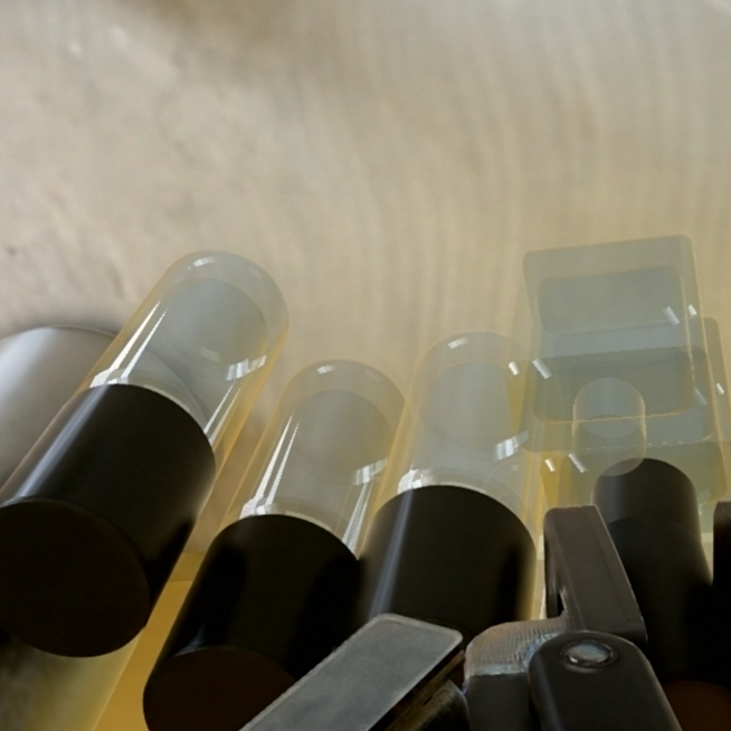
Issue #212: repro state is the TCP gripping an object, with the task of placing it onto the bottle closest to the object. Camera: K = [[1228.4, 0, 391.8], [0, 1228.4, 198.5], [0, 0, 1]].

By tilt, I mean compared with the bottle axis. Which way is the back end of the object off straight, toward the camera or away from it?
Away from the camera, by 7°.
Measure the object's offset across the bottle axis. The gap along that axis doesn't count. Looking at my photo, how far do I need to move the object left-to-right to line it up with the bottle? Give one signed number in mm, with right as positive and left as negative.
-4.3 mm
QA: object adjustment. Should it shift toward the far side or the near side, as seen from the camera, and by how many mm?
Far side, 2.5 mm
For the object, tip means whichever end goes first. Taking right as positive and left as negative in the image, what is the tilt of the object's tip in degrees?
-10°
